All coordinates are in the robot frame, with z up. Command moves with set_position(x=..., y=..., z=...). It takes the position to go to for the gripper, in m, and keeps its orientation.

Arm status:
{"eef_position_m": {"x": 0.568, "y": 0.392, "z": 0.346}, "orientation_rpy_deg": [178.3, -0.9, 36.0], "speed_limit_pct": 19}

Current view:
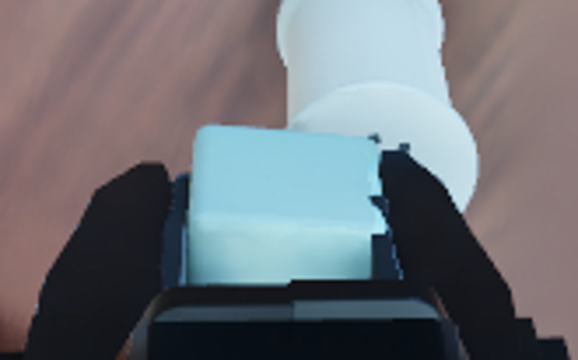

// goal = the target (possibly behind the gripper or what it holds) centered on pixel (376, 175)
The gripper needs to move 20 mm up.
set_position(x=0.568, y=0.392, z=0.366)
